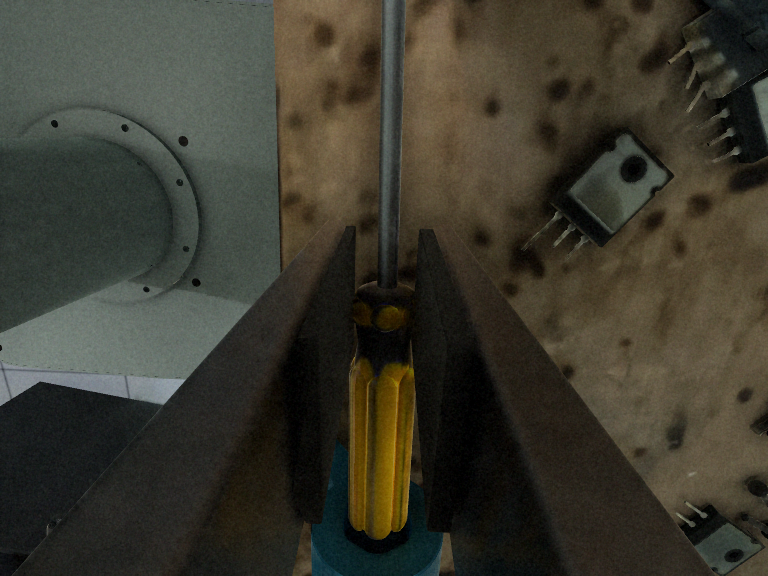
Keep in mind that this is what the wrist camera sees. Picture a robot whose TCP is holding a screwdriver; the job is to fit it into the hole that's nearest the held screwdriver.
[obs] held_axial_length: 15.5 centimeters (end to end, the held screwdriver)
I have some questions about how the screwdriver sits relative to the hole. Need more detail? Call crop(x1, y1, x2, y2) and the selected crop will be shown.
crop(230, 260, 540, 570)
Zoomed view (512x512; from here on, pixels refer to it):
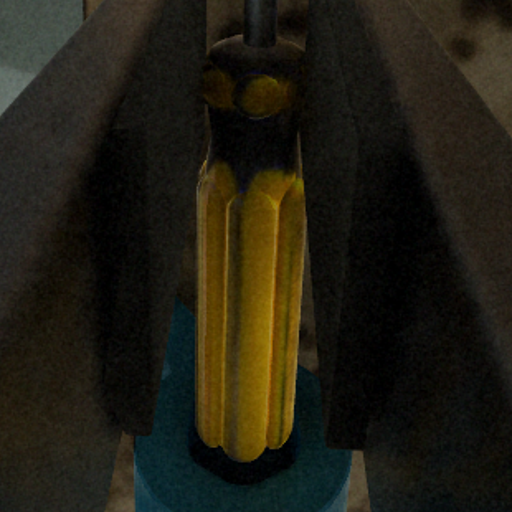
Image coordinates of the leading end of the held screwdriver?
[243, 424]
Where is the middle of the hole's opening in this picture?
[243, 429]
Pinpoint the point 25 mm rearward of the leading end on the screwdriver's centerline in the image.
[247, 303]
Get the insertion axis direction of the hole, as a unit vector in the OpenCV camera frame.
[-0.04, 0.95, 0.32]
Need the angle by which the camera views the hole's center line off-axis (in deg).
42°
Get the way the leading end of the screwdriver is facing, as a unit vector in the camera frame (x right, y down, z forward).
[-0.03, 0.95, 0.31]
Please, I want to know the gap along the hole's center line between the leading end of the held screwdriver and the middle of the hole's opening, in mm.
0.9 mm
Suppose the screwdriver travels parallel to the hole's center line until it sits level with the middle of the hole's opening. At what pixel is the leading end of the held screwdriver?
[243, 428]
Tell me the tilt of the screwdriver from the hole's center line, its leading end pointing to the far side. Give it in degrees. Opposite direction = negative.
0
